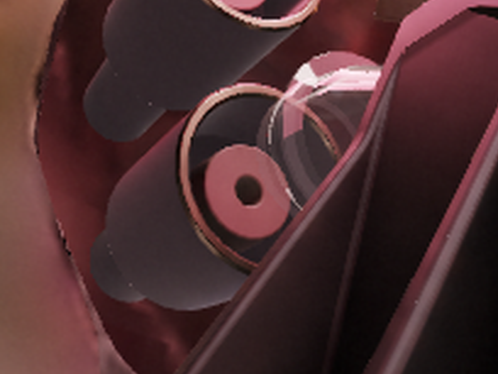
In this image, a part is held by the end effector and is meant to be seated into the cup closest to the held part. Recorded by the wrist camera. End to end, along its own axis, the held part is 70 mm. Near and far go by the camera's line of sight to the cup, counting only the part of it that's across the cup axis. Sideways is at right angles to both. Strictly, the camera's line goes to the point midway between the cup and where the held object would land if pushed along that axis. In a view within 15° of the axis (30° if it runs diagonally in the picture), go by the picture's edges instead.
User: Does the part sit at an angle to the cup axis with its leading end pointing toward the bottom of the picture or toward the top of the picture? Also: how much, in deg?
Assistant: up, 4°

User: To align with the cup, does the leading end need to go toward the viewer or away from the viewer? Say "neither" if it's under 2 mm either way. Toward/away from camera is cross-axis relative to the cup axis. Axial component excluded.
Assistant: toward
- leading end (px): (314, 158)
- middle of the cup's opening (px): (271, 177)
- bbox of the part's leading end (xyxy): [256, 94, 367, 226]
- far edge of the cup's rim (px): (329, 144)
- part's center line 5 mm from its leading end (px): (330, 151)
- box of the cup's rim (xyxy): [190, 94, 343, 266]
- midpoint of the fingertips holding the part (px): (474, 35)
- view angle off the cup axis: 36°
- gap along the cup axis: 8 mm
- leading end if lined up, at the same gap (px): (293, 165)
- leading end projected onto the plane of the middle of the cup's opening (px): (292, 171)
